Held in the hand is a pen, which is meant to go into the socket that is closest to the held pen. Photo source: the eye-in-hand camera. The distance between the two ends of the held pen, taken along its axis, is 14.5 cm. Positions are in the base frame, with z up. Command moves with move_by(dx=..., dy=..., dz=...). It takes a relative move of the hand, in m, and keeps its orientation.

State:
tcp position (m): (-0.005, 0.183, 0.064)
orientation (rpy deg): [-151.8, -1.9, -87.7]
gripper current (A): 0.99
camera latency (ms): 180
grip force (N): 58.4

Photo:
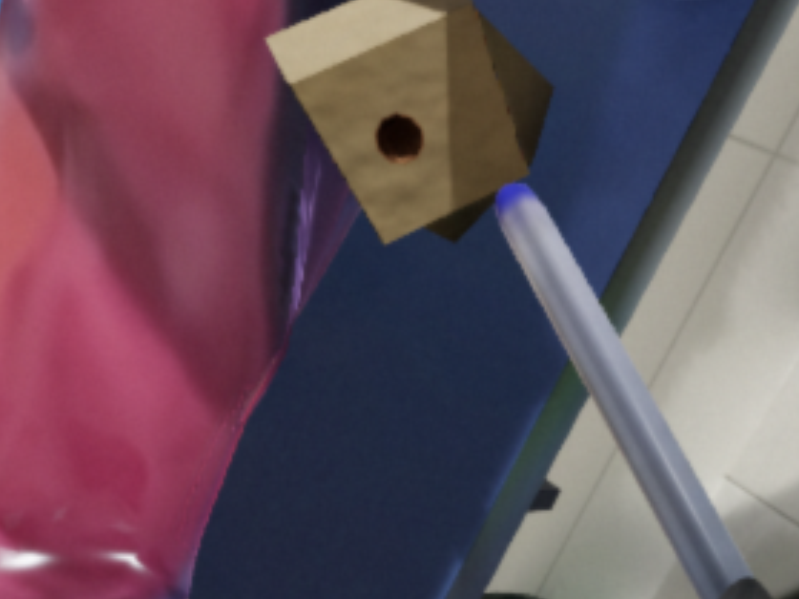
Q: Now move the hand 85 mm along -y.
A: move_by(dx=0.000, dy=-0.085, dz=0.000)

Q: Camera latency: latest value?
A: 180 ms
